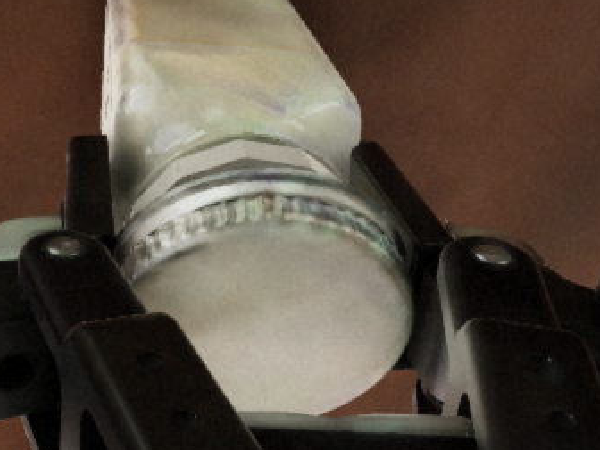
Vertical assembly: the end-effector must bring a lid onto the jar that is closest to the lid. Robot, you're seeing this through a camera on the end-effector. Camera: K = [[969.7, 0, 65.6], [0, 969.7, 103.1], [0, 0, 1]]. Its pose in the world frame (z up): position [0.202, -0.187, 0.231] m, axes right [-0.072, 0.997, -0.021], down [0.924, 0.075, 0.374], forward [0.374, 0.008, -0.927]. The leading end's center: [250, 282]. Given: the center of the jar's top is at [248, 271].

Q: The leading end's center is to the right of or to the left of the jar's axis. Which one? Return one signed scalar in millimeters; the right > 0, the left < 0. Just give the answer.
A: 0
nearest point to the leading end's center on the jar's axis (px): [254, 292]
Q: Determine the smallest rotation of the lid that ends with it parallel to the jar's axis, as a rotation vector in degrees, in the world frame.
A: [1, -13, 0]
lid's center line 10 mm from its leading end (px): [260, 334]
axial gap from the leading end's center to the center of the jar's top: 6 mm
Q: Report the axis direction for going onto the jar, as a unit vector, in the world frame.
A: [0.00, 0.00, -1.00]
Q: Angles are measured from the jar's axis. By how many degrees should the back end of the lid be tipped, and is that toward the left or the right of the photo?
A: 4°, toward the right.
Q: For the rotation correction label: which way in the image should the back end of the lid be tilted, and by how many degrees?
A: Right, 4°
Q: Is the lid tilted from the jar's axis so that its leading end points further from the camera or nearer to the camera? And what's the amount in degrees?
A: nearer, 12°
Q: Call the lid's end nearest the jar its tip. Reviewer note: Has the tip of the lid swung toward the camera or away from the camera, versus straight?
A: The tip has swung 12° toward the camera.
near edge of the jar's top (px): [217, 163]
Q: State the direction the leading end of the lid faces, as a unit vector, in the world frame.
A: [-0.22, -0.02, -0.97]
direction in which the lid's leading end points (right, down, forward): [0.02, -0.57, 0.82]
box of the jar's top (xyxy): [124, 159, 373, 373]
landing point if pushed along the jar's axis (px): [244, 261]
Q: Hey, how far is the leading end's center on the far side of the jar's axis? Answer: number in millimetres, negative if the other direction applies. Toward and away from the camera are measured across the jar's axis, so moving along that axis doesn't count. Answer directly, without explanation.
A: -2
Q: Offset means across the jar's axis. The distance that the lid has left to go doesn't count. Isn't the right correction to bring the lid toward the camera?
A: No
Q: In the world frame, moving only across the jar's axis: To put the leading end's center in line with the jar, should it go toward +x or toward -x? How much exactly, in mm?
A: +x, 2 mm
